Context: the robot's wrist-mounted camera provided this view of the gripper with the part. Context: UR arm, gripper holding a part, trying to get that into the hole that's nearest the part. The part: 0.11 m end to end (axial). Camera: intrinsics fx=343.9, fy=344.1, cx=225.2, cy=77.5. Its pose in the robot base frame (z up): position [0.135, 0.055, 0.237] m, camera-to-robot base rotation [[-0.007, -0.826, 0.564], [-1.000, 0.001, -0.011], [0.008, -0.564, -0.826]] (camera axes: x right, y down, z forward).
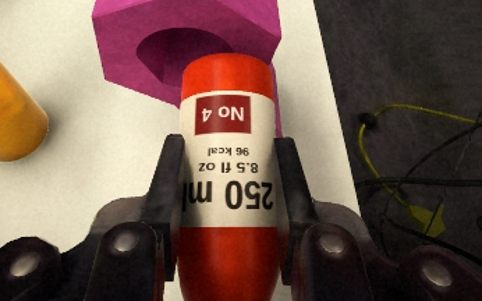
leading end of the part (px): (227, 69)
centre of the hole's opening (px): (186, 61)
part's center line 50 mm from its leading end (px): (228, 215)
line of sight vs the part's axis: 65°
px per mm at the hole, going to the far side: 1.6
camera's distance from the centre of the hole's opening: 13.1 cm
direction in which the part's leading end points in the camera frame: [-0.01, -0.92, 0.40]
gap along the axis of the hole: 4 mm
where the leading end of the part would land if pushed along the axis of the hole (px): (227, 60)
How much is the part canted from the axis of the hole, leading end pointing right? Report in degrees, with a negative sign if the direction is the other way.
-1
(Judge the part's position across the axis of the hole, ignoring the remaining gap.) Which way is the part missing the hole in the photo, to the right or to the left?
It's missing it to the right.
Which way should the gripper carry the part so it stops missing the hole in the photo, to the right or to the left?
It should carry it to the left.
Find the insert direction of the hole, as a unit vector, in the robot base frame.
[1.00, 0.00, 0.00]
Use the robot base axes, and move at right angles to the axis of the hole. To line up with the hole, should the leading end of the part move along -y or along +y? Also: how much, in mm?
+y, 15 mm
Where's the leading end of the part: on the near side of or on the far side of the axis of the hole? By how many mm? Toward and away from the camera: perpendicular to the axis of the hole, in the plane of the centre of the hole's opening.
near side, 1 mm
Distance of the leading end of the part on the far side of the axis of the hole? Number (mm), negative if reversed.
-1
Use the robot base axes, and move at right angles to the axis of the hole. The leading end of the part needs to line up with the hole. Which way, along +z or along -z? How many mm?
0 mm
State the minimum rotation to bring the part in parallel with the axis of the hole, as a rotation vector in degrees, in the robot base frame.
[0, 11, 0]
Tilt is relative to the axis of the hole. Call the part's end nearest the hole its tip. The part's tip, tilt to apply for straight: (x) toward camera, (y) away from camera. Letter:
y
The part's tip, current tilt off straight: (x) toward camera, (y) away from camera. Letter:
x
